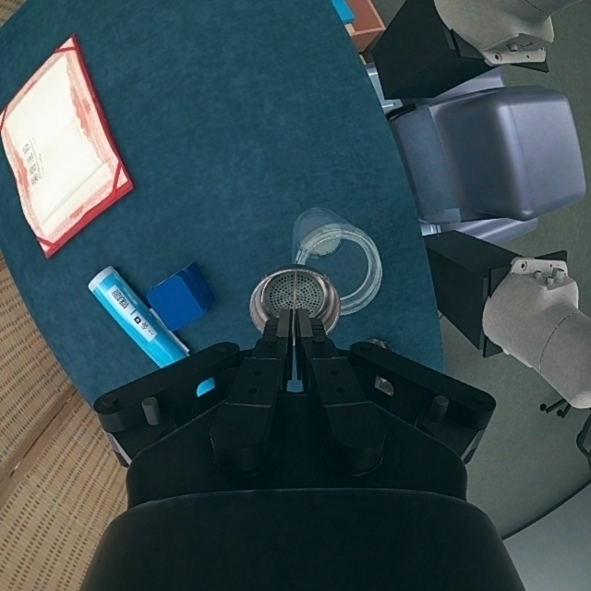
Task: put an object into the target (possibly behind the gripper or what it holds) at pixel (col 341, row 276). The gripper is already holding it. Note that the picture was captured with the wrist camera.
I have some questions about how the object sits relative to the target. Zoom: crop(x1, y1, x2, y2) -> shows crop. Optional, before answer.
crop(170, 90, 490, 410)
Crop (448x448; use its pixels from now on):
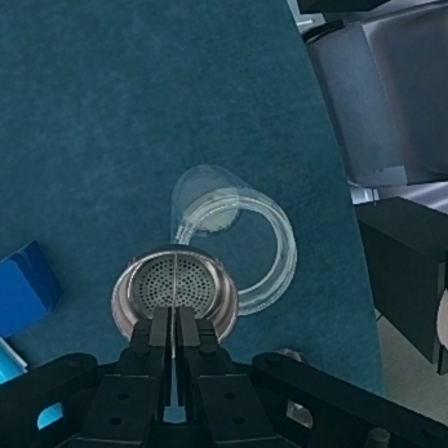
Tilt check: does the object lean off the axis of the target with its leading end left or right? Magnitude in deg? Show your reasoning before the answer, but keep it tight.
Leading end at (174,290)
10 mm back along its center line: (175,302)
If it were straight, that would be at (175,299)
The difference has a component of 0.9 px left
At about 2.42 px/mm, that's 0.9 / 2.42 = 0.4 mm
Its rear end leans asin(0.4 / 10) = 2° that way, so its leading end points right
Answer: right, 2°
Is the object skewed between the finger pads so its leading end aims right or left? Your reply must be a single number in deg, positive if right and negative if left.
0
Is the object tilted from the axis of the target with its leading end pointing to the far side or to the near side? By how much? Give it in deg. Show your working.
If it were straight, the object would be seen about 22° from end-on
It's seen about 30° from end-on
Its rear end leans 30 - 22 = 8° to the far side, so its leading end points to the near side
Answer: near side, 8°
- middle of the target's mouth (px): (239,261)
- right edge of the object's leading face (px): (223,278)
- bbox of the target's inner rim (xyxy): [186, 208, 290, 310]
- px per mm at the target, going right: 2.0
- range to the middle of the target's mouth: 20.2 cm
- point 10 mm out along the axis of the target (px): (243,268)
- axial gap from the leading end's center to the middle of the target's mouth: 24.0 mm
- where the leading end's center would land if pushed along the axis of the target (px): (174,272)
